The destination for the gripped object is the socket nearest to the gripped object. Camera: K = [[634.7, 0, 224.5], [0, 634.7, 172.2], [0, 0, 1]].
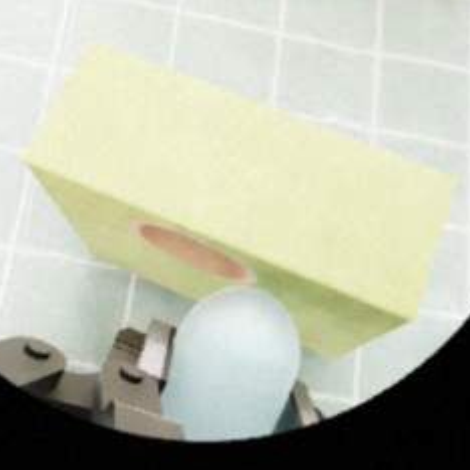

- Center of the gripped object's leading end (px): [264, 291]
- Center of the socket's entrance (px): [192, 253]
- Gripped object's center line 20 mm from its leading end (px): [231, 364]
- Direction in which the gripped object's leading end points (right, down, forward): [0.40, -0.91, -0.06]
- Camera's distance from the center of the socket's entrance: 17.1 cm
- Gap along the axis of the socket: 4 mm
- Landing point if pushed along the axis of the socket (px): [270, 276]
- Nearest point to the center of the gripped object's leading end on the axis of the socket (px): [186, 266]

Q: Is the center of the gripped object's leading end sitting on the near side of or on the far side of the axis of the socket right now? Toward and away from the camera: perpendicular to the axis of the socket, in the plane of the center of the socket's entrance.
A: Near side

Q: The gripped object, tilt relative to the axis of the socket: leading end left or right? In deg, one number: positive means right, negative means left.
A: 1

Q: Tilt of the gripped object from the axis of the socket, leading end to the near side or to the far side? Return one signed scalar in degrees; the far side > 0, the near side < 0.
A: -23

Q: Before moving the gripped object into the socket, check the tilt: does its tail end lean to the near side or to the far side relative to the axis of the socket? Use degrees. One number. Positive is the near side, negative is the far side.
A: -23
